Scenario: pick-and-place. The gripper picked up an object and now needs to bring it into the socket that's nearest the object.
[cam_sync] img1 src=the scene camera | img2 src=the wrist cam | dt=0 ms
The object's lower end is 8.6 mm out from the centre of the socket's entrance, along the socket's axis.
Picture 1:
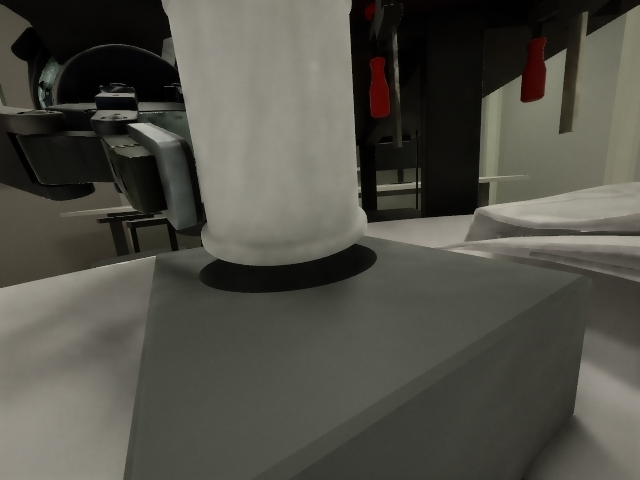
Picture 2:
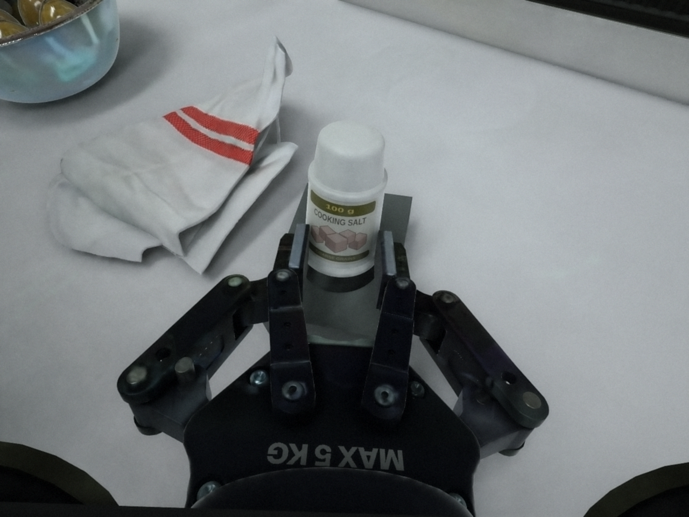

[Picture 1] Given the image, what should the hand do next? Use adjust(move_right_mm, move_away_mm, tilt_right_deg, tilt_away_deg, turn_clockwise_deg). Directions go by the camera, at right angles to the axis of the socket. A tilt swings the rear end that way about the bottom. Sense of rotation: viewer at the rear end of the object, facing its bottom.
adjust(0.1, -0.5, 0, 13, 0)
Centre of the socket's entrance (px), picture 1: (290, 258)
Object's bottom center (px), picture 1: (287, 229)
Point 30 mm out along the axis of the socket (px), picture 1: (279, 150)
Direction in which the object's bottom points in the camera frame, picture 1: [0.05, 0.91, 0.41]
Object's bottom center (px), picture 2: (340, 247)
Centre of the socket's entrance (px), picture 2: (341, 255)
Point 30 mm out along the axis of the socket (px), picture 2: (338, 223)
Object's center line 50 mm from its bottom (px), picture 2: (348, 173)
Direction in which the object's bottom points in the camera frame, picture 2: [-0.08, 0.68, 0.73]
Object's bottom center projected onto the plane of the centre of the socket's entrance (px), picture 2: (341, 256)
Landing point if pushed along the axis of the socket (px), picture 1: (290, 258)
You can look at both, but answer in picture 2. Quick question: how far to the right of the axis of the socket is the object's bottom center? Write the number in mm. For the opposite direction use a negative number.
-0.3
